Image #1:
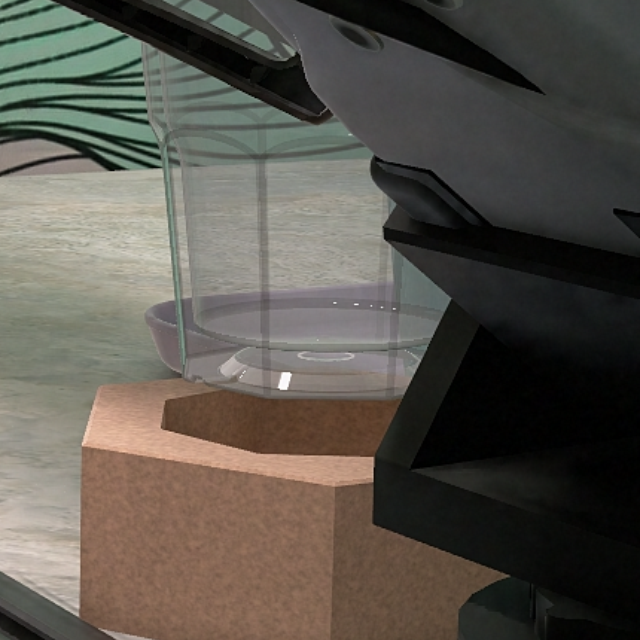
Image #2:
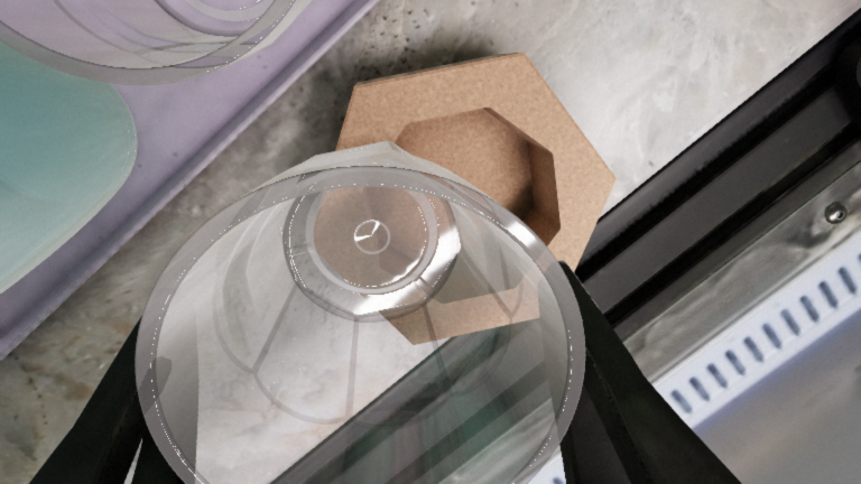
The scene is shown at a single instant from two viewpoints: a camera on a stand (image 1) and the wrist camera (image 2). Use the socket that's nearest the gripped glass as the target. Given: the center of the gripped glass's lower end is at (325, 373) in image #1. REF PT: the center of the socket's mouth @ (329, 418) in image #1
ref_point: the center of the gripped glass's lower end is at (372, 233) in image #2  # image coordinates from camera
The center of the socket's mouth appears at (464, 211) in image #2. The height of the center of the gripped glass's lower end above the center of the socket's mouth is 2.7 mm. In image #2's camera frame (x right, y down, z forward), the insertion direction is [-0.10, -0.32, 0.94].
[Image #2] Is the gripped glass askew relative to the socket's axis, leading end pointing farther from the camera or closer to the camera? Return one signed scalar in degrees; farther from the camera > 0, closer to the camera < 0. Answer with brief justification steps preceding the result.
If it were straight, the gripped glass would be seen about 18° from end-on
It's seen about 18° from end-on
Its rear end leans 18 - 18 = 0°
Answer: 0

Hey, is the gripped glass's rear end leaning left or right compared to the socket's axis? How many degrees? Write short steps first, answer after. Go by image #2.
Leading end at (372, 233)
50 mm back along its center line: (372, 294)
If it were straight, that would be at (371, 292)
The difference has a component of 0.2 px right
At about 3.85 px/mm, that's 0.2 / 3.85 = 0.1 mm
Its rear end leans asin(0.1 / 50) = 0° that way
Answer: 0 deg

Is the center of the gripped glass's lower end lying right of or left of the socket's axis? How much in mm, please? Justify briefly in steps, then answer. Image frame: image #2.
Leading end at (372, 233), socket at (464, 211)
Gap along the axis ≈ 2.7 mm
Pushed straight in, it lands at (372, 231)
Its miss has a component of 94.2 px left
Scale that way ≈ 2.81 px/mm
Offset = 94.2 / 2.81 = 33.5 mm
Answer: Left, 33.5 mm
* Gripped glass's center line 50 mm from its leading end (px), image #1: (329, 143)
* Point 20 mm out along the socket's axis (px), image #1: (332, 322)
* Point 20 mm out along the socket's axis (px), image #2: (474, 227)
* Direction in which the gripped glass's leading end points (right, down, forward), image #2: [-0.11, -0.33, 0.94]
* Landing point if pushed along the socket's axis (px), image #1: (325, 385)

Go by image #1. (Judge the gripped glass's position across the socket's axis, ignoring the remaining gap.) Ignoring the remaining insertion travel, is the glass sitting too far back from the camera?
Yes.

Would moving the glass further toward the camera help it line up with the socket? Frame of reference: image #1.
Yes
